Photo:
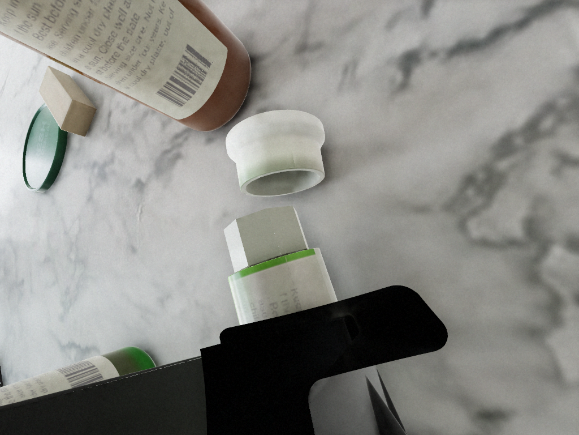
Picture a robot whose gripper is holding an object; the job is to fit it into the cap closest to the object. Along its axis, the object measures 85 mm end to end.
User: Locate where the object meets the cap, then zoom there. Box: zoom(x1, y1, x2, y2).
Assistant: zoom(140, 140, 370, 370)
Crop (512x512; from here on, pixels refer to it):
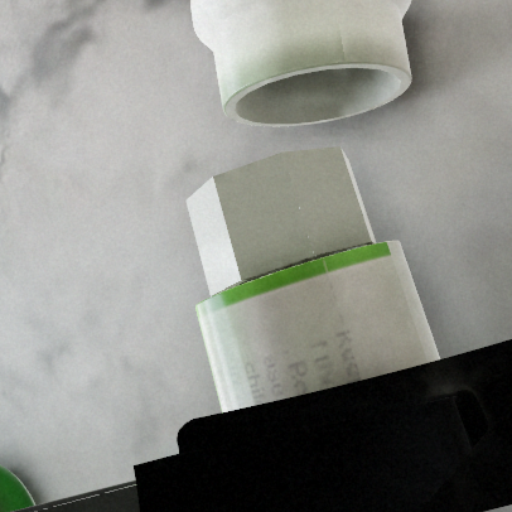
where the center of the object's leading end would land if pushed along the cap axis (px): [259, 101]
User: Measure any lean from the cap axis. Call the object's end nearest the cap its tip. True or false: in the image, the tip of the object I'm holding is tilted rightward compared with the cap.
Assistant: False
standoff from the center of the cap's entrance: 11.6 mm
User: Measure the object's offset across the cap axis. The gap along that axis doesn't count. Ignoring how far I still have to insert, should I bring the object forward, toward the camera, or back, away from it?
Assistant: I should bring it back.
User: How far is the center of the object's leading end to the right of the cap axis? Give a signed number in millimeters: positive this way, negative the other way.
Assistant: -8.8
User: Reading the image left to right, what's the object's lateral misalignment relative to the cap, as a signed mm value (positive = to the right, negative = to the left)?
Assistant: -8.8 mm
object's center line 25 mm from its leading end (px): [323, 354]
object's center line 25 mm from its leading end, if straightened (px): [298, 359]
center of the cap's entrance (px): [318, 99]
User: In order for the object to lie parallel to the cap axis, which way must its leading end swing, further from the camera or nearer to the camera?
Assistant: nearer
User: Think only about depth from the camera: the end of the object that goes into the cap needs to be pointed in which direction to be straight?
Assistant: Toward the camera
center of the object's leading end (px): [270, 179]
